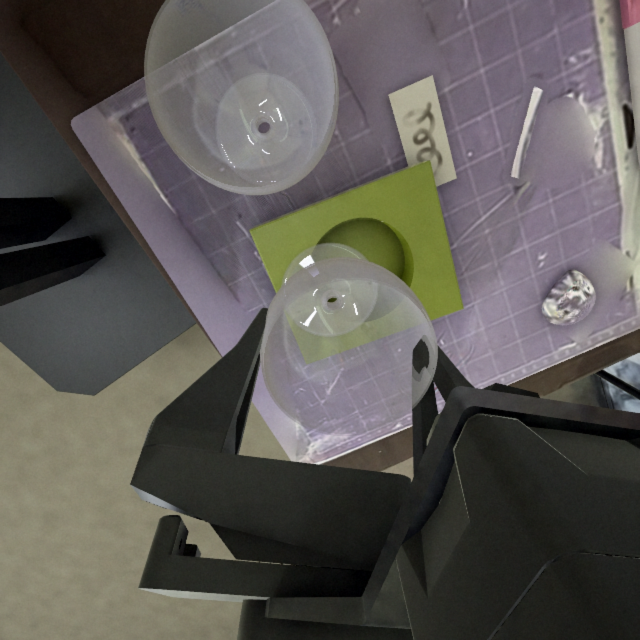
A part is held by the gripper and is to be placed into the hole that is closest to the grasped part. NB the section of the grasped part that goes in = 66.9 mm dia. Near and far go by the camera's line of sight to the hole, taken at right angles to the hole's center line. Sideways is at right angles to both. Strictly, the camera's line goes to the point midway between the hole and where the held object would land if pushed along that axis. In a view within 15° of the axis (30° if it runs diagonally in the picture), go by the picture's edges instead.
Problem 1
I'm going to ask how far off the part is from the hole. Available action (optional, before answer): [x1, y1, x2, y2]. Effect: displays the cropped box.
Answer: [250, 190, 510, 450]
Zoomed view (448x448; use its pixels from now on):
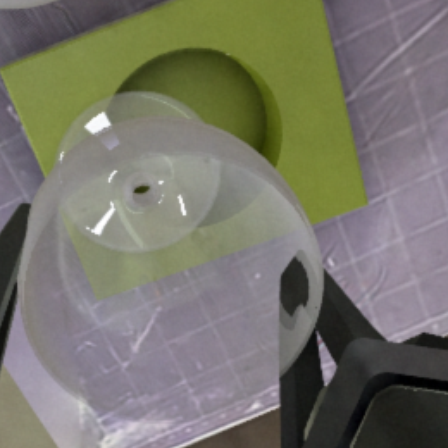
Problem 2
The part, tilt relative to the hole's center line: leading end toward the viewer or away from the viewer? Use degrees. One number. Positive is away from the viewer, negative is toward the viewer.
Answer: -1
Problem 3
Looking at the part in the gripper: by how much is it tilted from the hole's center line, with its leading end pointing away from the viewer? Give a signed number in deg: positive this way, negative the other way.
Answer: -1
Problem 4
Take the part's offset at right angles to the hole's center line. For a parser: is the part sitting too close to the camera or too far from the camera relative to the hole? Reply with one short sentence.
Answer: It is too far from the camera.
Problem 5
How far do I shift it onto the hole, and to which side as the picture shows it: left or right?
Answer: 24.9 mm to the right
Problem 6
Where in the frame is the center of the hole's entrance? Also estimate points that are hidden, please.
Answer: (191, 142)
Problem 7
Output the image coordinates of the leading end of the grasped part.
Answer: (137, 175)
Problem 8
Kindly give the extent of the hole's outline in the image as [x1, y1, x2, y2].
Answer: [100, 48, 282, 228]
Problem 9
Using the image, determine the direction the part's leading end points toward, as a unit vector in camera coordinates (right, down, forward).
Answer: [-0.06, -0.36, 0.93]
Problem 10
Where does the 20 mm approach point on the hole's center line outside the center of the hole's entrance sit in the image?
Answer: (201, 154)
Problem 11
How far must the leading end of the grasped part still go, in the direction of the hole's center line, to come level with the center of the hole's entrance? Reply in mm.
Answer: 0.3 mm
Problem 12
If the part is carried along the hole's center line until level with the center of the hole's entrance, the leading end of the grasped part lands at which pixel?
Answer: (137, 174)
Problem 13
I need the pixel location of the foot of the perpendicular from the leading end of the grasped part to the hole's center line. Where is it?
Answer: (192, 143)
